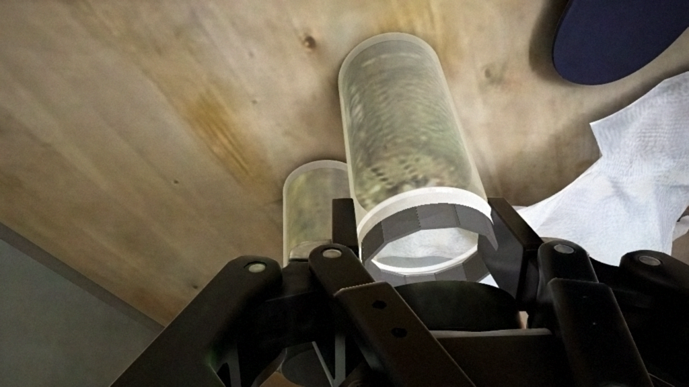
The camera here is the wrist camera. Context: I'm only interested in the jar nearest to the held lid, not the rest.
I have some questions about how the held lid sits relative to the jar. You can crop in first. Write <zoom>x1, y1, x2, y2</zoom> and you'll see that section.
<zoom>200, 77, 510, 387</zoom>
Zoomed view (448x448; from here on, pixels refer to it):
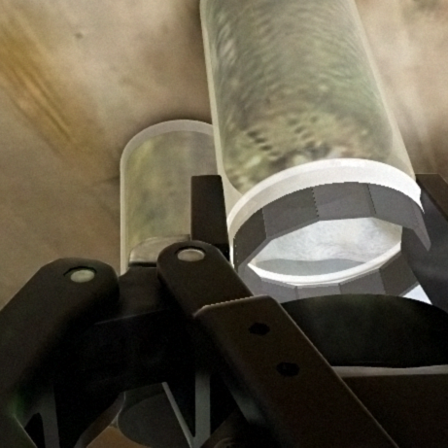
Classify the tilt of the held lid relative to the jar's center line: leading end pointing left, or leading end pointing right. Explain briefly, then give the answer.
Leading end at [332, 345]
10 mm back along its center line: [338, 393]
If it were straight, that would be at [342, 391]
The difference has a component of 4.5 px left
At about 5.06 px/mm, that's 4.5 / 5.06 = 0.9 mm
Its rear end leans asin(0.9 / 10) = 5° that way, so its leading end points right
=> right
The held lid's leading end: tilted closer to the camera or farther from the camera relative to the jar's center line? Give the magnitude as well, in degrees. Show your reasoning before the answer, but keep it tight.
Leading end at [332, 345]
10 mm back along its center line: [338, 393]
If it were straight, that would be at [342, 391]
The difference has a component of 1.8 px farther from the camera
At about 2.03 px/mm, that's 1.8 / 2.03 = 0.9 mm
Its rear end leans asin(0.9 / 10) = 5° that way, so its leading end points closer to the camera
=> 5 deg closer
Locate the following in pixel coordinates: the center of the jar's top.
[334, 274]
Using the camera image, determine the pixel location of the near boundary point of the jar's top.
[322, 217]
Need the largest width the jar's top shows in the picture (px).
200
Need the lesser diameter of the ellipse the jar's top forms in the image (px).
105
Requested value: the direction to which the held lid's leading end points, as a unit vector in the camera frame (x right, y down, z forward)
[-0.03, -0.82, 0.57]
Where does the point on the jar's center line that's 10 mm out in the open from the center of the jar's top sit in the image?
[344, 314]
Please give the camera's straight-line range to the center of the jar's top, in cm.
16.4 cm
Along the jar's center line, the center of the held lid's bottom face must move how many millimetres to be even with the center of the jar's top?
16.5 mm
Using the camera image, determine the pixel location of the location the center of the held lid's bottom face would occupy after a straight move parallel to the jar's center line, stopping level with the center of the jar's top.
[317, 277]
